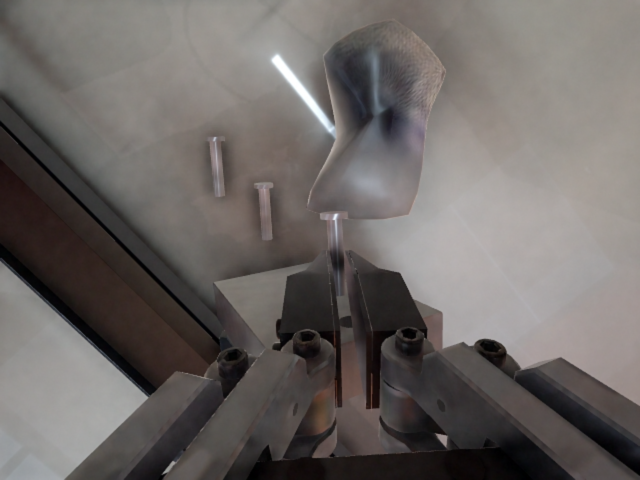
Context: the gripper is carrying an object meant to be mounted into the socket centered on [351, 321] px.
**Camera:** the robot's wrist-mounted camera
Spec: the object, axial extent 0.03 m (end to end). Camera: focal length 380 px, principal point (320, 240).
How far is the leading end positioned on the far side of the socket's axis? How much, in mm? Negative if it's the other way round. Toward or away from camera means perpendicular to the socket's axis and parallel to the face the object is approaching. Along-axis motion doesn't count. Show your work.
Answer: Leading end at (338, 293), socket at (351, 321)
Gap along the axis ≈ 6.7 mm
Pushed straight in, it lands at (339, 311)
Its miss has a component of 11.0 px to the far side
Scale that way ≈ 1.16 px/mm
Offset = 11.0 / 1.16 = 9.5 mm
=> 9.5

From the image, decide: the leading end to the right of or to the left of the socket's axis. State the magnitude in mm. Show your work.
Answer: Leading end at (338, 293), socket at (351, 321)
Gap along the axis ≈ 6.7 mm
Pushed straight in, it lands at (339, 311)
Its miss has a component of 11.0 px left
Scale that way ≈ 2.79 px/mm
Offset = 11.0 / 2.79 = 3.9 mm
=> 3.9 mm left

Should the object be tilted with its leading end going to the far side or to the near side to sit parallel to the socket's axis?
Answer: Far side

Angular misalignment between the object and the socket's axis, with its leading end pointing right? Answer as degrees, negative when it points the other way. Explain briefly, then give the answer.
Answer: Leading end at (338, 293)
30 mm back along its center line: (333, 212)
If it were straight, that would be at (334, 213)
The difference has a component of 0.5 px left
At about 2.84 px/mm, that's 0.5 / 2.84 = 0.2 mm
Its back end leans asin(0.2 / 30) = 0° that way
=> 0

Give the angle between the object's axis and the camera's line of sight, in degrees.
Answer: 72

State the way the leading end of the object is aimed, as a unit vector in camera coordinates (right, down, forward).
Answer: [0.07, 0.98, 0.16]
